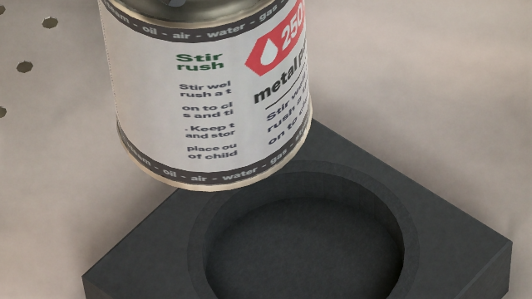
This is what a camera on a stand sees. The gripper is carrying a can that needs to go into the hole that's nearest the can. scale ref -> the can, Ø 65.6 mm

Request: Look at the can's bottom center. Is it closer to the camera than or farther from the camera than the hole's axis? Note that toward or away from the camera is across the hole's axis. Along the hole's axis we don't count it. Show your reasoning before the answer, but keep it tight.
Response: Bottom at (214, 115), hole at (303, 250)
Gap along the axis ≈ 59.9 mm
Pushed straight in, it lands at (224, 223)
Its miss has a component of 32.6 px farther from the camera
Scale that way ≈ 2.25 px/mm
Offset = 32.6 / 2.25 = 14.5 mm
=> farther
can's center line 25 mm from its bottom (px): (208, 65)
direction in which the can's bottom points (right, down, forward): [0.05, 0.64, 0.77]
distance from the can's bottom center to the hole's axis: 30.7 mm
